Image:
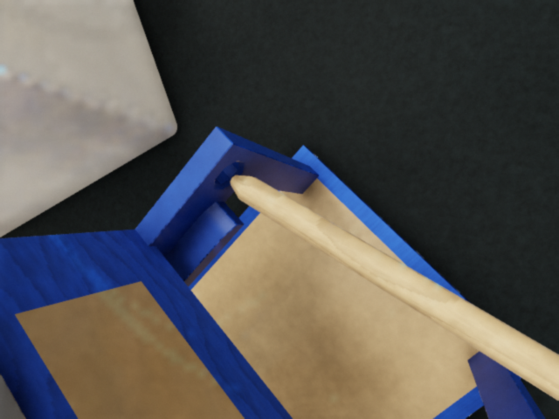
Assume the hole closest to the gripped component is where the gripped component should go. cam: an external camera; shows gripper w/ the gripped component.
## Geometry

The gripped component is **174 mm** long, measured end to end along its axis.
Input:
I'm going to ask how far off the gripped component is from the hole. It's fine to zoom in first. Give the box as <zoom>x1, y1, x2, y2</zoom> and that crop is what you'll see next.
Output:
<zoom>210, 160, 330, 280</zoom>
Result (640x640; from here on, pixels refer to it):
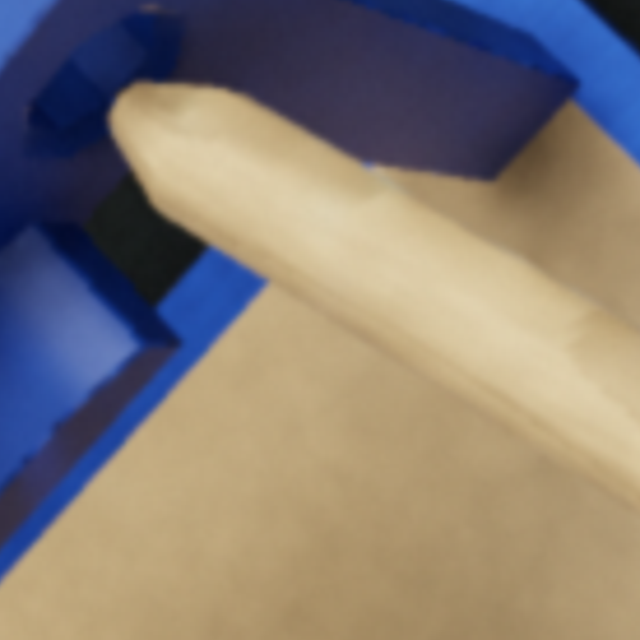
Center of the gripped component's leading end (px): (126, 106)
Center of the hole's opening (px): (103, 83)
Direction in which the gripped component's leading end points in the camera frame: [-0.79, -0.48, 0.39]
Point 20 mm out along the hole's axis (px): (326, 319)
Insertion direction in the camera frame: [-0.67, -0.70, 0.25]
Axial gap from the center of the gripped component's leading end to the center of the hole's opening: 2.0 mm
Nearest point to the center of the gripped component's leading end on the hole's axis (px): (125, 106)
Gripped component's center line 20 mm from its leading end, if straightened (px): (350, 344)
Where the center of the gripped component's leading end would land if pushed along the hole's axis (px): (105, 84)

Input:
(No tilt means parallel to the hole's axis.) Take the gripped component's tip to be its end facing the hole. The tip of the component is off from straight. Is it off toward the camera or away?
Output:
away

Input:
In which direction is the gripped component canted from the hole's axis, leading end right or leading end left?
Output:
Left
